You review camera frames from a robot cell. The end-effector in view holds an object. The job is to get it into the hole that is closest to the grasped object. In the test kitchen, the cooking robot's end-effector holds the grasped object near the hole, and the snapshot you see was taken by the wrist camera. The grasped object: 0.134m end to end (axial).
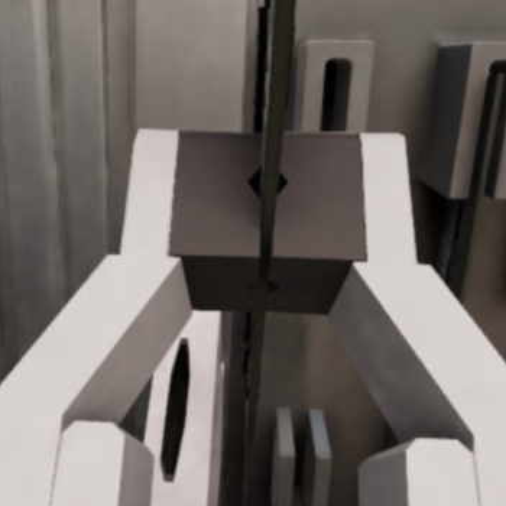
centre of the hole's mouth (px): (177, 404)
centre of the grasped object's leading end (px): (249, 395)
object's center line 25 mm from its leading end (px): (253, 339)
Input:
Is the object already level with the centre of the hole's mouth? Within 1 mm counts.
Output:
yes
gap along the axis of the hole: 1 mm
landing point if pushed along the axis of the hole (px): (249, 397)
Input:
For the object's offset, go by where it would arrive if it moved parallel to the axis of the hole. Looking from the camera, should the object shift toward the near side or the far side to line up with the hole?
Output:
Near side
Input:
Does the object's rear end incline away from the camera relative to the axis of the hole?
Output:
no
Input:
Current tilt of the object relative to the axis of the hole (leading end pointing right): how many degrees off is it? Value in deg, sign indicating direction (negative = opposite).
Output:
0
